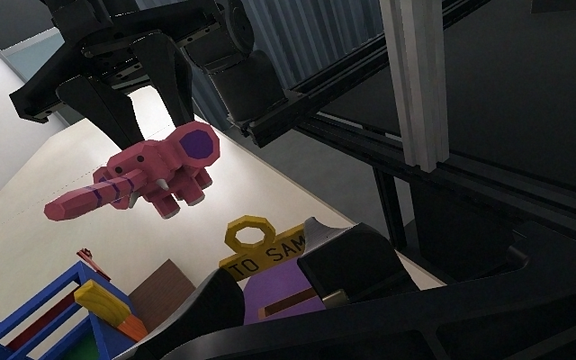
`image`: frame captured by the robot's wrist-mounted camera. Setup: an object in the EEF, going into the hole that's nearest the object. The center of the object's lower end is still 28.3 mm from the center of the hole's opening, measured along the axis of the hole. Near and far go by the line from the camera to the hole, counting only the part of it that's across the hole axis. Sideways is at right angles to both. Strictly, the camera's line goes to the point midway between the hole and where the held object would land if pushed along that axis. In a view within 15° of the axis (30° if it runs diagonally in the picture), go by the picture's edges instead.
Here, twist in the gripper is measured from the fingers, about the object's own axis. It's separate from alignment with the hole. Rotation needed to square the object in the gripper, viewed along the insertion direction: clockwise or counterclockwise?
Counterclockwise

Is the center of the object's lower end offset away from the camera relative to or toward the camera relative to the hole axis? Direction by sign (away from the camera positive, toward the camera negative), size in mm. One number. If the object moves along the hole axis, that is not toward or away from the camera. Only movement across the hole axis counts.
6

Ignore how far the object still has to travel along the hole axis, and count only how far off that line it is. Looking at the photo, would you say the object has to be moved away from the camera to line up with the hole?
No

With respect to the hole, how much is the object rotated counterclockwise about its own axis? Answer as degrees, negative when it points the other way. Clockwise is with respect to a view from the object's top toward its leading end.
-5.9

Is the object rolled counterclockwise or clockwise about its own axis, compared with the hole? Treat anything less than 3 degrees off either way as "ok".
Clockwise

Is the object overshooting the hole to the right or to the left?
left

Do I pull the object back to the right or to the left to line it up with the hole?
right

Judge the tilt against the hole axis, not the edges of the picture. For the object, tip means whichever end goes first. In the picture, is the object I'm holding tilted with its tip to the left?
No

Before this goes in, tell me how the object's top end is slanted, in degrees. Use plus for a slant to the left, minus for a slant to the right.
+6.9°

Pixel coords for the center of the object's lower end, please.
[276, 262]

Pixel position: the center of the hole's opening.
[305, 294]

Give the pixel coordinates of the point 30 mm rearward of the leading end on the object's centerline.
[244, 230]

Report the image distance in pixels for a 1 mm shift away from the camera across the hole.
1.5

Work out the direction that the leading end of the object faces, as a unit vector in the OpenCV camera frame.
[0.47, 0.67, 0.57]

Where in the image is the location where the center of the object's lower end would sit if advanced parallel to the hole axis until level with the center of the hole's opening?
[295, 290]

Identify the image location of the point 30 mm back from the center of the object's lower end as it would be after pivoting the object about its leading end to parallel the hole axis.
[250, 225]

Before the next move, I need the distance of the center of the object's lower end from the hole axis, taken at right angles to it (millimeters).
7 mm
